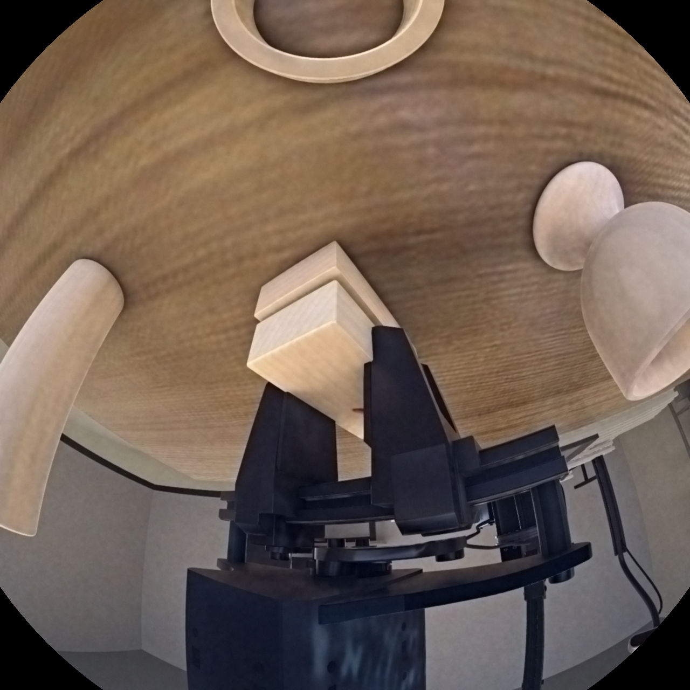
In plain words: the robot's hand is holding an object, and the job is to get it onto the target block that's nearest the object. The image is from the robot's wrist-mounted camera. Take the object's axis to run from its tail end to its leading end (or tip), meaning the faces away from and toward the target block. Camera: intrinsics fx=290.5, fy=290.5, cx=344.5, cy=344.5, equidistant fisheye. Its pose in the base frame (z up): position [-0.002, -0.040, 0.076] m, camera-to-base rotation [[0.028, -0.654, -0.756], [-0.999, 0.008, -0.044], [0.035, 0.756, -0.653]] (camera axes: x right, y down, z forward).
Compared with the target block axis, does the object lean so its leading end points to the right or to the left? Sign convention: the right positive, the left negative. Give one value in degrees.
1
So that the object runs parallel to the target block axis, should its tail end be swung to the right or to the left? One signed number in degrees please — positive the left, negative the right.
-1
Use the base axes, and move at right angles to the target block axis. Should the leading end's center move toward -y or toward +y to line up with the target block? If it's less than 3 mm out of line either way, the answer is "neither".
neither
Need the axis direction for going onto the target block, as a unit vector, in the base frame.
[0.00, 0.00, -1.00]
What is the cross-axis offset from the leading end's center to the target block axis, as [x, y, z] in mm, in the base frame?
[1.8, 0.5, 0.0]
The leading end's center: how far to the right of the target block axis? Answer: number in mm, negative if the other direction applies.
0
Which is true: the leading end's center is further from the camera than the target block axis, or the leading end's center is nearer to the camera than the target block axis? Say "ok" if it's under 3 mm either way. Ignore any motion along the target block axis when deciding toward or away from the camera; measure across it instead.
ok
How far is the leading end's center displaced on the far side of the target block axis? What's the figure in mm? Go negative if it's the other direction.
2
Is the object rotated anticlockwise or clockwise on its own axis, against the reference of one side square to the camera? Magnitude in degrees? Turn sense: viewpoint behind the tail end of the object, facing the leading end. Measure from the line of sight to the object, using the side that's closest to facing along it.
32 deg anticlockwise
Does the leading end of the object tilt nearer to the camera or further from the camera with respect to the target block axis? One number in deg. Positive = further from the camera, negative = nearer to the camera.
0
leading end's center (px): (351, 358)
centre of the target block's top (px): (349, 350)
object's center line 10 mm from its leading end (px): (352, 383)
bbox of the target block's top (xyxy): [252, 266, 423, 400]
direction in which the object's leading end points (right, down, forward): [-0.01, -0.76, 0.65]
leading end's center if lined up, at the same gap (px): (350, 355)
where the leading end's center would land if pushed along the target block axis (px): (351, 354)
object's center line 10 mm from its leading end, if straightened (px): (352, 383)
